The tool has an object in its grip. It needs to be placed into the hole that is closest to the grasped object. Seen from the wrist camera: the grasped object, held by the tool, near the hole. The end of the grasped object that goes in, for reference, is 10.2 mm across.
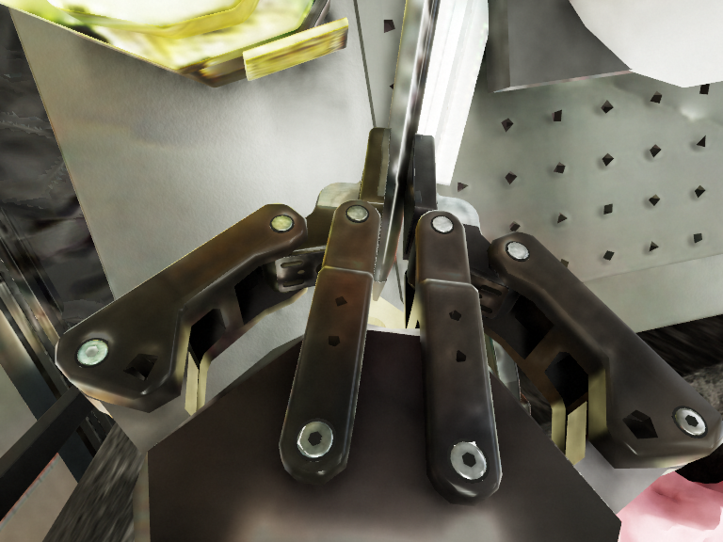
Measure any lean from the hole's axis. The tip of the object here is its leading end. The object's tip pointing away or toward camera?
toward
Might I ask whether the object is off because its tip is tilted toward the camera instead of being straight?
Yes
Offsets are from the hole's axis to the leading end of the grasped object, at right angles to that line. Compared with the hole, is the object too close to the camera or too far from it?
Too far
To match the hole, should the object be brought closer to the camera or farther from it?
Closer
